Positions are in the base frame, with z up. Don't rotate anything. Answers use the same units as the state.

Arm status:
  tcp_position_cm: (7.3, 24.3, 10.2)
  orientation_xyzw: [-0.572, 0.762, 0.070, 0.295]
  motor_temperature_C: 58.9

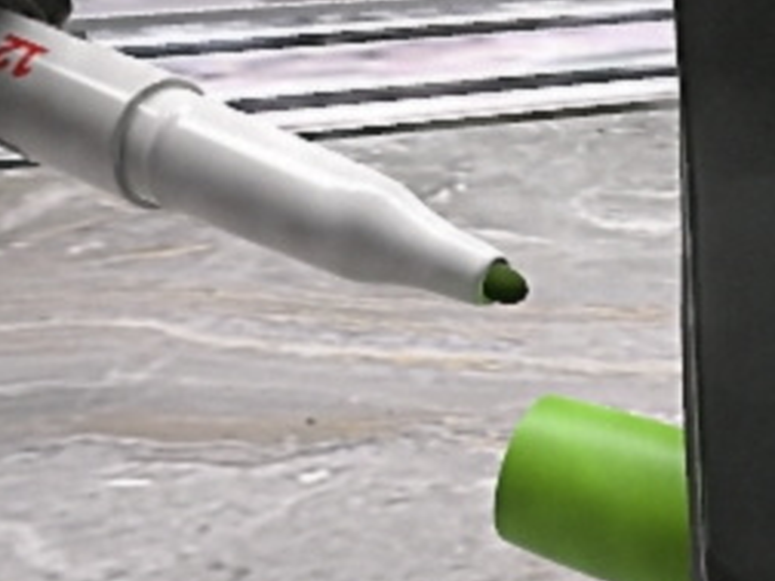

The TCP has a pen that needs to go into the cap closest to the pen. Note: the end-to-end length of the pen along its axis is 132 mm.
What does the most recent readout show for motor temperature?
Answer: 58.9 C
